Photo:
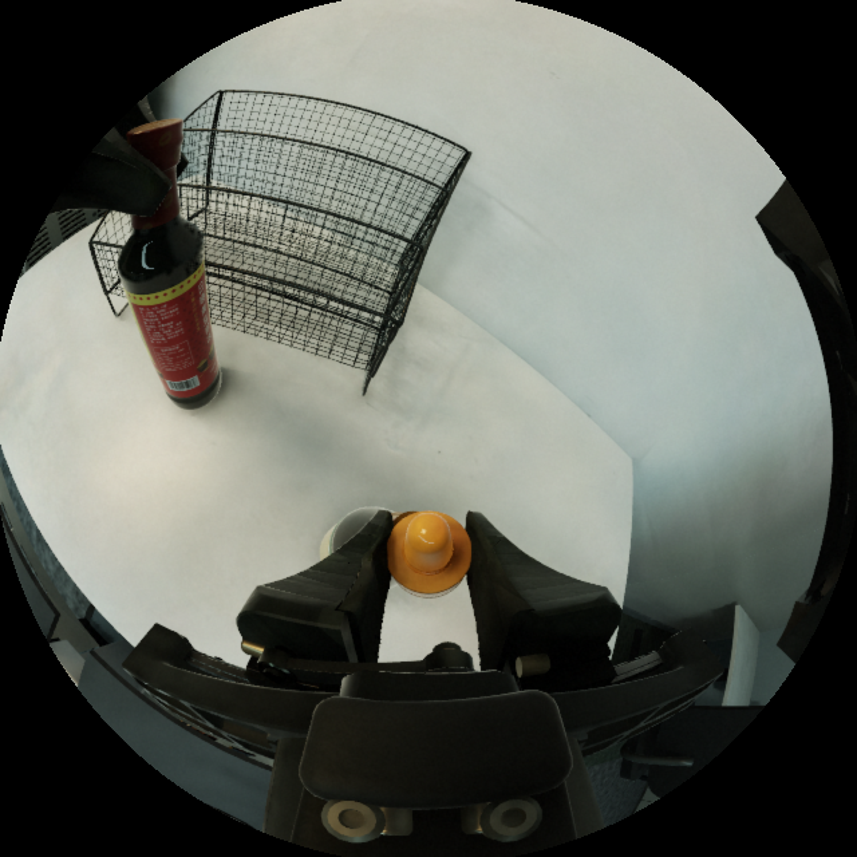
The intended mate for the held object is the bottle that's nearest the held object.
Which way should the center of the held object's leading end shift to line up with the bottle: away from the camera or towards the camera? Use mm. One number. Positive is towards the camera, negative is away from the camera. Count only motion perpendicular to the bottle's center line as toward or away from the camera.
-1.2
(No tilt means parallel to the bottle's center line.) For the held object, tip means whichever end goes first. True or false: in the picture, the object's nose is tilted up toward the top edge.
False
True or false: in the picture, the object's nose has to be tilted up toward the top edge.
True
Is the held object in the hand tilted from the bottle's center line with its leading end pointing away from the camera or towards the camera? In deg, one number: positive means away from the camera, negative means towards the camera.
23.4
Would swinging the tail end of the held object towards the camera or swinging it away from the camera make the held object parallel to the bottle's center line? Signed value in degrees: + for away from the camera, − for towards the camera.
23.4
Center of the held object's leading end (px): (428, 560)
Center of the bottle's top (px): (415, 538)
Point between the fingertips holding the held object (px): (428, 530)
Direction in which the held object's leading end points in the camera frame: [0.00, 0.58, 0.82]
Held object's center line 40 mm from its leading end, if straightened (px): (489, 552)
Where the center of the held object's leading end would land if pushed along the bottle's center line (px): (417, 561)
